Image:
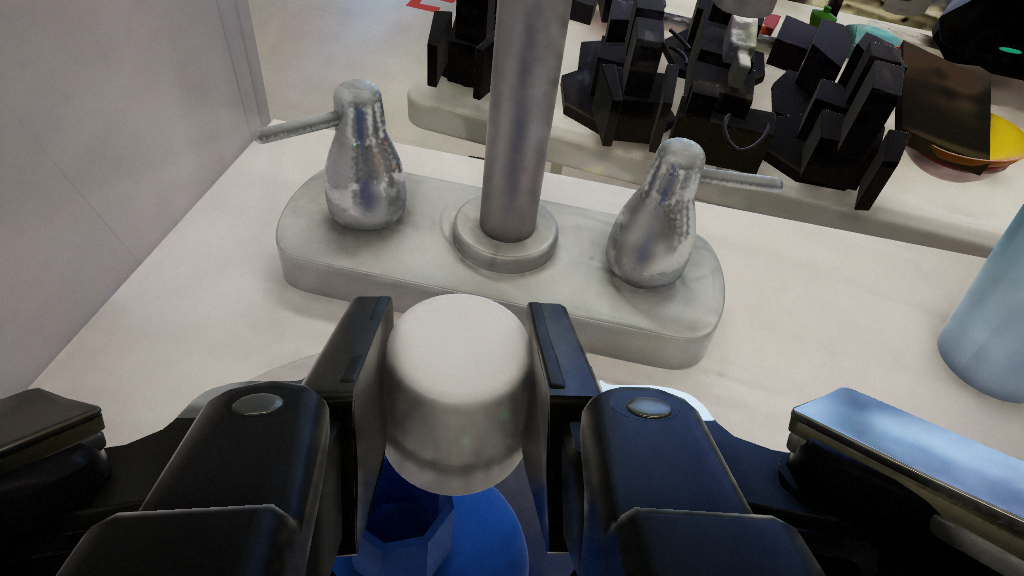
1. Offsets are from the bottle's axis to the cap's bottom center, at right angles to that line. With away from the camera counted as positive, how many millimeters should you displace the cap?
-5.2 mm

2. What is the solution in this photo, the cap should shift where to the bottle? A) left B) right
A
